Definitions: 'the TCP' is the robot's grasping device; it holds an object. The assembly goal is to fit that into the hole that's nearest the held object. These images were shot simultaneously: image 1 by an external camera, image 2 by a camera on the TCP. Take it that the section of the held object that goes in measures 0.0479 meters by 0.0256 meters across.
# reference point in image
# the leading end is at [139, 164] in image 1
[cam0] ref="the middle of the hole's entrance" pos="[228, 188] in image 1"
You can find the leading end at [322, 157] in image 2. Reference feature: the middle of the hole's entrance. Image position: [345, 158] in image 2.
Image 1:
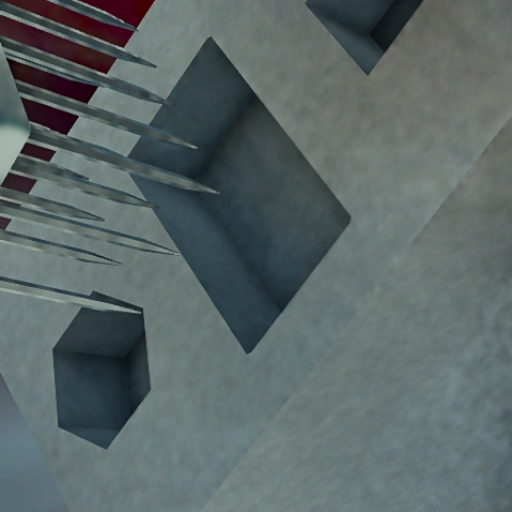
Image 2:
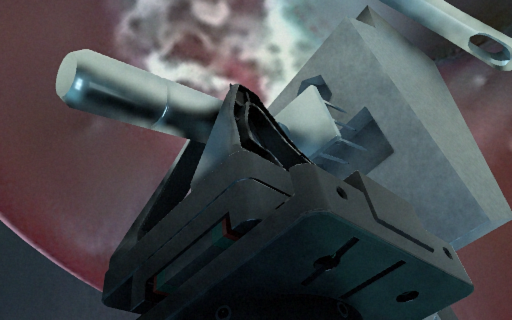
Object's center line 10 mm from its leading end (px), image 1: [80, 146]
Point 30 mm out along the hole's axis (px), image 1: [79, 147]
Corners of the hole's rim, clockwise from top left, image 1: [209, 34], [353, 218], [248, 356], [122, 163]
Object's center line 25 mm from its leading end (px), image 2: [293, 147]
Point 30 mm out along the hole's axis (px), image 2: [308, 155]
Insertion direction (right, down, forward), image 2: [0.76, 0.04, 0.65]
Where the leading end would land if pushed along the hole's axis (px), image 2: [345, 158]
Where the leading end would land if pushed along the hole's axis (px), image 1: [229, 189]
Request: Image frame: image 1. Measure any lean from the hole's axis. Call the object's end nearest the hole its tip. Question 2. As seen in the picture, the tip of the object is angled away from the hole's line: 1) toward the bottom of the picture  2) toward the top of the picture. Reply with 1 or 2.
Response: 1
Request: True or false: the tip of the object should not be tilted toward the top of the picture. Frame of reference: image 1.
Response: False
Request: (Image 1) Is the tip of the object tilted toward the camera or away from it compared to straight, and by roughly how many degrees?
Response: Toward the camera, 9°
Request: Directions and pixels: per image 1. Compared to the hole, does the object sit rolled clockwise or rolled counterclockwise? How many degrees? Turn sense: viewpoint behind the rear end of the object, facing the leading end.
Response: 1° clockwise
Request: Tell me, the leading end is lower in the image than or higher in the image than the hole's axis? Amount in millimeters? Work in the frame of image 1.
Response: 0 mm
